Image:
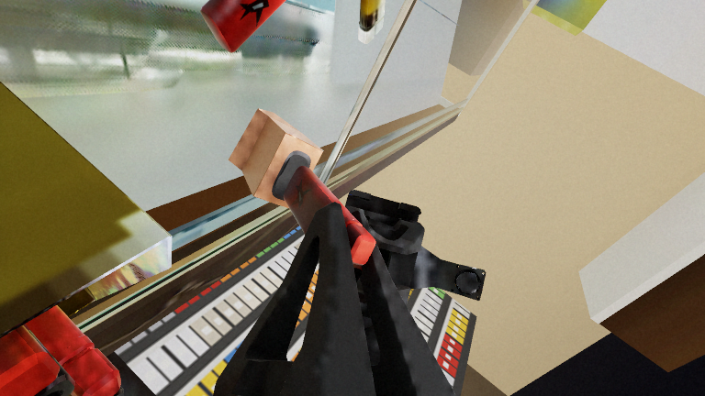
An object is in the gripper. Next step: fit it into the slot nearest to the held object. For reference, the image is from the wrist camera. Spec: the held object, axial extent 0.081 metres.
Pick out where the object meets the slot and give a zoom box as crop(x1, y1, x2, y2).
crop(250, 150, 350, 250)
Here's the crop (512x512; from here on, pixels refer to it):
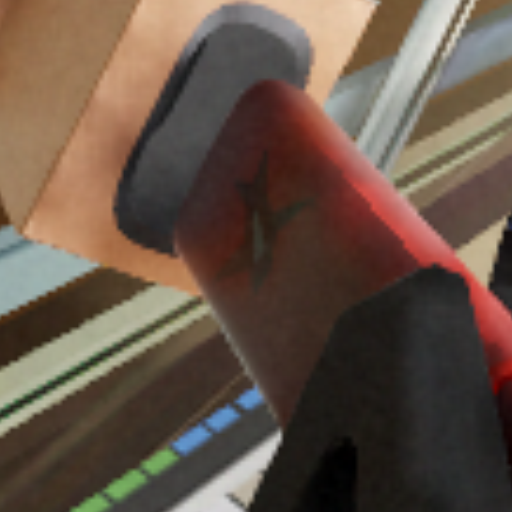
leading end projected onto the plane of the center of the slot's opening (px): (235, 163)
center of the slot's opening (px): (214, 132)
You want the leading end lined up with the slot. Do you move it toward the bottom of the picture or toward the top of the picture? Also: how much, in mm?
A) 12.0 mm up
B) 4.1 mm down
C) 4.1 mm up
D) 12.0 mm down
C
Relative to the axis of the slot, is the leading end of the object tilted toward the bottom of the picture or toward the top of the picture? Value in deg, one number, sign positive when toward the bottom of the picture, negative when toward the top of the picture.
0
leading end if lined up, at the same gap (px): (218, 139)
